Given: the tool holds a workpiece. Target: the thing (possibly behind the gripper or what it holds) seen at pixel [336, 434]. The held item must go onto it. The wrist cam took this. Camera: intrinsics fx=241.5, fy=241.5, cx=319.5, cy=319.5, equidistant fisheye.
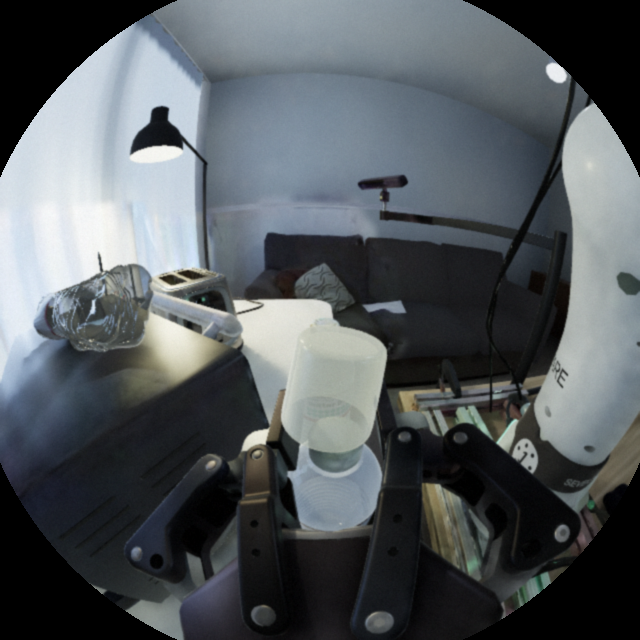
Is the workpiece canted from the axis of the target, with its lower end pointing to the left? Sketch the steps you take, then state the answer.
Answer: Lower end at (326, 420)
30 mm back along its center line: (339, 359)
If it were straight, that would be at (328, 363)
The difference has a component of 10.8 px to the right
At about 2.72 px/mm, that's 10.8 / 2.72 = 4.0 mm
Its upper end leans asin(4.0 / 30) = 8° that way, so its lower end points to the left
=> yes

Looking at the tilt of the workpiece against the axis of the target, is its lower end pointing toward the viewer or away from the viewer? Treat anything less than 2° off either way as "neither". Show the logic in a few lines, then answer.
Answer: If it were straight, the workpiece would be seen about 42° from end-on
It's seen about 51° from end-on
Its upper end leans 51 - 42 = 9° away from the viewer, so its lower end points toward the viewer
=> toward

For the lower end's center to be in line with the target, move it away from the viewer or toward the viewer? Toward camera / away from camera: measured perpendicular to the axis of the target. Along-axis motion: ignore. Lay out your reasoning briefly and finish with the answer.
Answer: Lower end at (326, 420), target at (336, 434)
Gap along the axis ≈ 13.0 mm
Pushed straight on, it lands at (326, 438)
Its miss has a component of 4.4 px toward the viewer
Scale that way ≈ 1.6 px/mm
Offset = 4.4 / 1.6 = 2.8 mm
=> away
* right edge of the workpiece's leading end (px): (371, 425)
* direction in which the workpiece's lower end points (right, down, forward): [-0.15, 0.95, 0.27]
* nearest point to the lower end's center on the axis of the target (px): (337, 416)
